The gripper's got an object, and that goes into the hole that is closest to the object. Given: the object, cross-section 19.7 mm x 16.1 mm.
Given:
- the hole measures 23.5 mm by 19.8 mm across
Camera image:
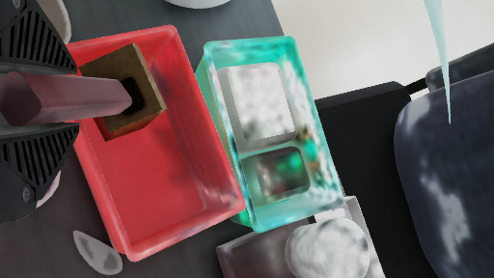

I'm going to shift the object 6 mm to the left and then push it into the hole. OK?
No. That move goes the wrong way. Tilt the object's back end 6.3° to the right, pivoting on its leading end. Turn it 11.5° clockwise, as seen from its back end. Shift the object 6 mm to the right. Then push it straight in.
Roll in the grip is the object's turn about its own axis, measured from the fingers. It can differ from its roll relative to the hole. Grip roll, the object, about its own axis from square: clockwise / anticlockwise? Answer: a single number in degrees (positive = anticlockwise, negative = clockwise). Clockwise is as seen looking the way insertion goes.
+34.9
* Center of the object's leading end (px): [115, 97]
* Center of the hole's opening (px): [125, 96]
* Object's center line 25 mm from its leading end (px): [100, 97]
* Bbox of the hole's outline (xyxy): [106, 76, 144, 116]
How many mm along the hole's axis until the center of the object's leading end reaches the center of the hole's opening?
Hard to tell from nearly end-on: roughly 0 to 25 mm. A look from the side would settle it.
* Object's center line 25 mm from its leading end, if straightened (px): [105, 97]
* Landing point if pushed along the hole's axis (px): [116, 97]
